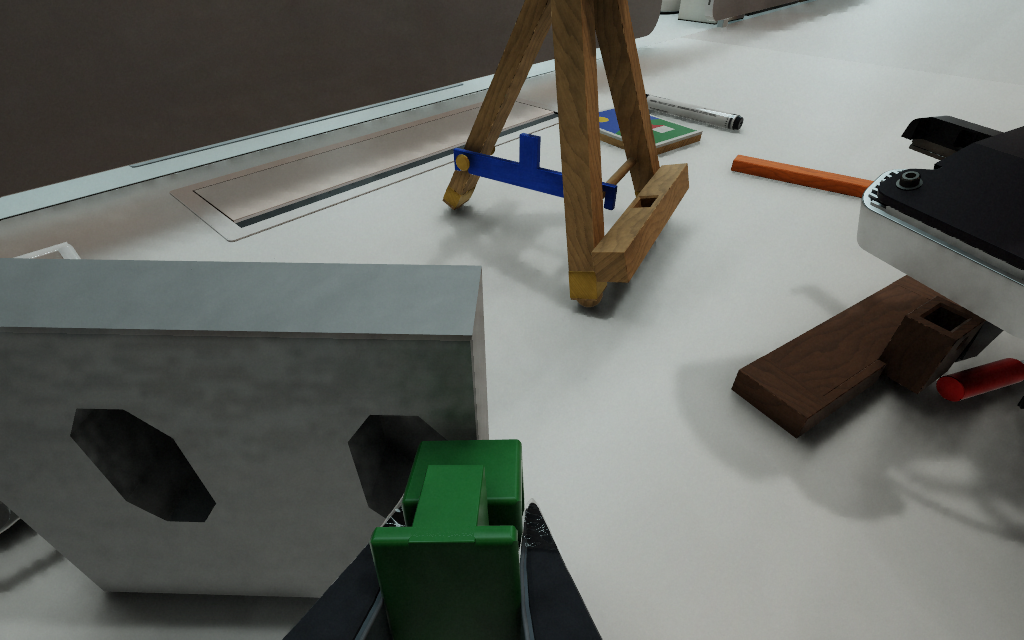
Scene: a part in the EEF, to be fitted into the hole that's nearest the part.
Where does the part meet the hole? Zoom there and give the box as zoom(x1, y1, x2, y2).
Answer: zoom(210, 210, 640, 640)
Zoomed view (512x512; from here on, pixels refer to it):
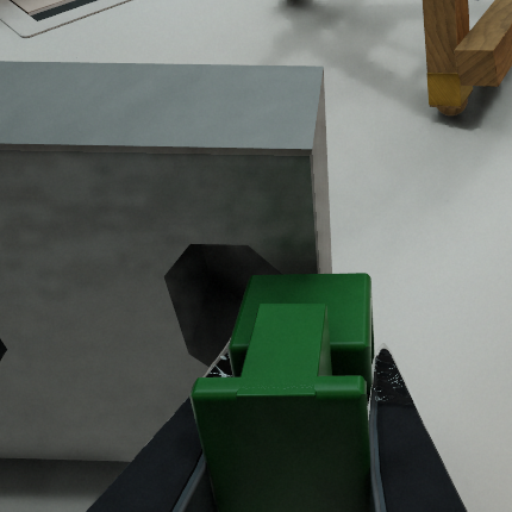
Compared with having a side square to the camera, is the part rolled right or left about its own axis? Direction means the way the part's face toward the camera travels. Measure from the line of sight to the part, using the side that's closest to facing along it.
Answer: left
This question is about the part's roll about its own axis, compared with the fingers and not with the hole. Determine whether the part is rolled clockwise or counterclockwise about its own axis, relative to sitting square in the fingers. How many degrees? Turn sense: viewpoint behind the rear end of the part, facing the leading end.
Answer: 3° counterclockwise
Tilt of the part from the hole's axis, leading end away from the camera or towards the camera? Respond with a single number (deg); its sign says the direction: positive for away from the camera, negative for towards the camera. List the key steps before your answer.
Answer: If it were straight, the part would be seen about 57° from end-on
It's seen about 44° from end-on
Its rear end leans 57 - 44 = 13° towards the camera, so its leading end points away from the camera
So: +13
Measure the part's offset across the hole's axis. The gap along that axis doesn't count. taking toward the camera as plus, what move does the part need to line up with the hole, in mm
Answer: -8.4 mm
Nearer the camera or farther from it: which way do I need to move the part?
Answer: Farther from it.
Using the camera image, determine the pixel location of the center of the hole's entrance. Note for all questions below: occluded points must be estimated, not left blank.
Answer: x=235, y=319
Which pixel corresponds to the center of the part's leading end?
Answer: x=315, y=329
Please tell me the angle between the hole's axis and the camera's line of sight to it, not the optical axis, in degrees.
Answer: 57
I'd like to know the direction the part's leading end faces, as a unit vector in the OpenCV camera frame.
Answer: [0.03, -0.43, 0.90]
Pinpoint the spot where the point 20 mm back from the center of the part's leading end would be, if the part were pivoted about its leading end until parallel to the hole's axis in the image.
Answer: x=305, y=437
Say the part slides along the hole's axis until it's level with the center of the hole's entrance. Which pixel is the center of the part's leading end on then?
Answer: x=317, y=305
